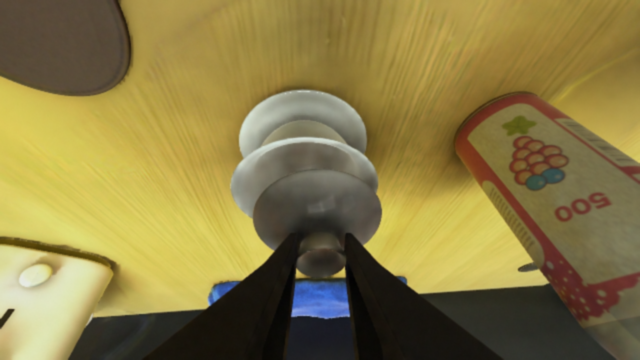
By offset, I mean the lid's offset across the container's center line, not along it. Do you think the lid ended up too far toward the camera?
No
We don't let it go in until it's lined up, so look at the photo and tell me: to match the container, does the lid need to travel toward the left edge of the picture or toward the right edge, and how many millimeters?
Toward the left edge, 6.3 mm
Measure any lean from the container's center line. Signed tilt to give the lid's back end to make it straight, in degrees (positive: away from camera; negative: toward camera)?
+12°
